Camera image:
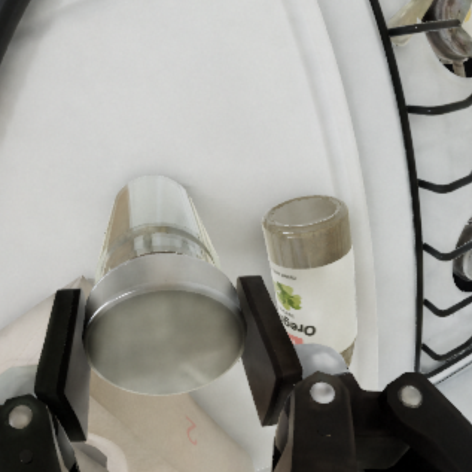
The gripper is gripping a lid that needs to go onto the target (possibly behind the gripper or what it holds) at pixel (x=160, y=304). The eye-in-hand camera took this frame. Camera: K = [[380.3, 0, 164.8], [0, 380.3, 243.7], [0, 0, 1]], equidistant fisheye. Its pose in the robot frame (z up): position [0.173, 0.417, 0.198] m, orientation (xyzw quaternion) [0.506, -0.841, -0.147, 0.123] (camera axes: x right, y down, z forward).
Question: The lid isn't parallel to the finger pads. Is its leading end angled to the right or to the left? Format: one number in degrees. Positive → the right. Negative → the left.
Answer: 0

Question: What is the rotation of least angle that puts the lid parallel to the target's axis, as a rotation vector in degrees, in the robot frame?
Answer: [4, 10, 0]

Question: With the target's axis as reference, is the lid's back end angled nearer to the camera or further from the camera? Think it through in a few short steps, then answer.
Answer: If it were straight, the lid would be seen about 33° from end-on
It's seen about 44° from end-on
Its back end leans 44 - 33 = 11° further from the camera, so its leading end points nearer to the camera
Final answer: further

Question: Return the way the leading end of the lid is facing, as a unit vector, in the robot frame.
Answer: [0.17, -0.07, -0.98]
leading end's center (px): [162, 316]
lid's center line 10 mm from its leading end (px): [165, 341]
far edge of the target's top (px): [165, 354]
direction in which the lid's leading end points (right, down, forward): [-0.07, -0.54, 0.84]
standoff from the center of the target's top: 6.5 mm
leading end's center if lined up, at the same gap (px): [161, 316]
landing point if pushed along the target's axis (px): [161, 305]
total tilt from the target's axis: 11°
